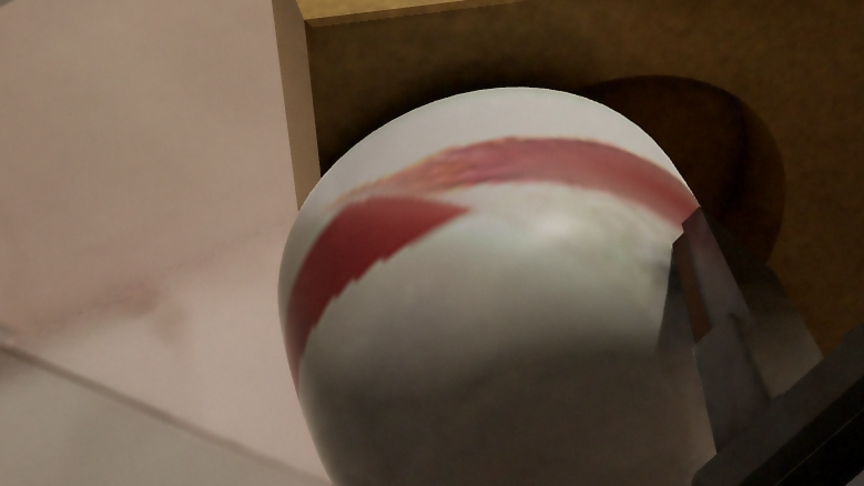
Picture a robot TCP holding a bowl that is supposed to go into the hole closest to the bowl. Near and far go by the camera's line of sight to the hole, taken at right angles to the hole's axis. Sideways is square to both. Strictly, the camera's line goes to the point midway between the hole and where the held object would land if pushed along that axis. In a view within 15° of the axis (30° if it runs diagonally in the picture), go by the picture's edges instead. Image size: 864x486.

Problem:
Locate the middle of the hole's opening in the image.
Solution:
(609,251)

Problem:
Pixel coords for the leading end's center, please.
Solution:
(490,274)

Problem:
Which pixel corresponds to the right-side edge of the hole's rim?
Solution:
(781,154)

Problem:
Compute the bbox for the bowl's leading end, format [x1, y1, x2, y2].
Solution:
[277, 85, 685, 427]

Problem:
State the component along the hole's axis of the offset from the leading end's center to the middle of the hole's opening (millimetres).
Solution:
8.5 mm

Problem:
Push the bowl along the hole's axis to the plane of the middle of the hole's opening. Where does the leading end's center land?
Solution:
(476,247)

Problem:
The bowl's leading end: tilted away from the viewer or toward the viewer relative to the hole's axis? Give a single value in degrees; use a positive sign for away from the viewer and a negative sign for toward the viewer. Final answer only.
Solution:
3

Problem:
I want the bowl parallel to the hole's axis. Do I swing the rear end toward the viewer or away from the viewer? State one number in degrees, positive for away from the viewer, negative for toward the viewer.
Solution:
3

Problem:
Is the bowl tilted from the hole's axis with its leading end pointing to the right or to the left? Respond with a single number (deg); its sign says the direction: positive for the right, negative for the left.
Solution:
2

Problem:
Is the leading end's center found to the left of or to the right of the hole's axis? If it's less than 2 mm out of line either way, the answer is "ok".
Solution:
left

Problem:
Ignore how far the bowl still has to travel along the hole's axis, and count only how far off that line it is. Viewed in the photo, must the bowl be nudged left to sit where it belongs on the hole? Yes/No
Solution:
No

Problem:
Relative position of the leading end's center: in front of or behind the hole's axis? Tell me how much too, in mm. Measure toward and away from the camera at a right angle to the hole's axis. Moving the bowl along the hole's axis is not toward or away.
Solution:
in front, 17.9 mm

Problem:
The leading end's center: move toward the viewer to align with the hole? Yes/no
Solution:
no
